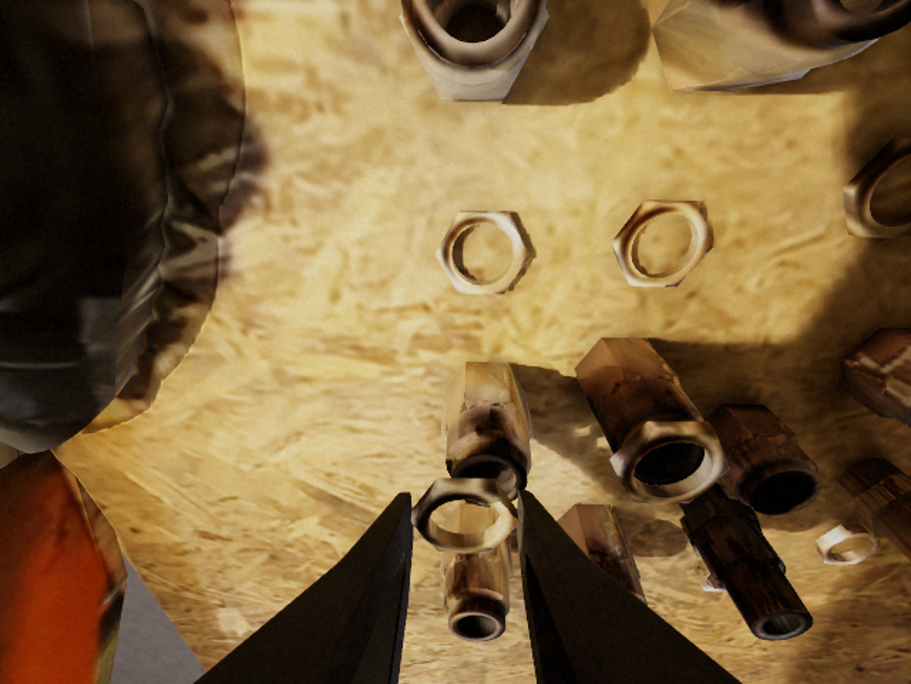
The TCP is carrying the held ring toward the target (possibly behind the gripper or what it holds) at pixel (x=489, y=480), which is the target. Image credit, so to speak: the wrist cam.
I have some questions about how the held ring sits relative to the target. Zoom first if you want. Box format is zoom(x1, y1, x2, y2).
zoom(330, 380, 570, 620)
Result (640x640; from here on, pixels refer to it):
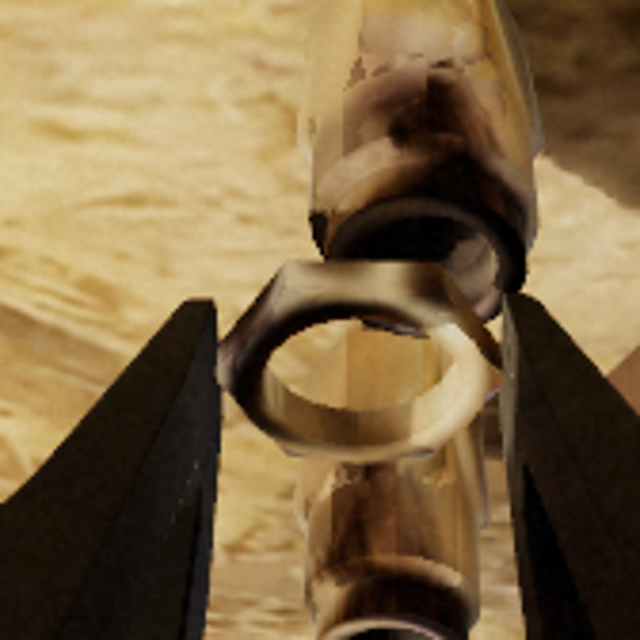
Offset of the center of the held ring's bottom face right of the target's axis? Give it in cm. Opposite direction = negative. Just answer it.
-0.68
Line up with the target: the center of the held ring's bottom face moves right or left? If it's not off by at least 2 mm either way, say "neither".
Right
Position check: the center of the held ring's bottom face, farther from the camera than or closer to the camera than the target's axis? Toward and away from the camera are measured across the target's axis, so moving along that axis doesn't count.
Farther
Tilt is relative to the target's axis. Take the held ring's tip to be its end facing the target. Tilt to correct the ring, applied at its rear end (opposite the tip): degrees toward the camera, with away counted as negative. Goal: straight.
2°
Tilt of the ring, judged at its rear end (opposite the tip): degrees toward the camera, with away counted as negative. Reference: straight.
-2°
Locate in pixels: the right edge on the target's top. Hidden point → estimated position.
(529, 268)
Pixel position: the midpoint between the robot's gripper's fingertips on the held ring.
(360, 345)
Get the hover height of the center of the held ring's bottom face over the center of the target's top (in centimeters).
0.68
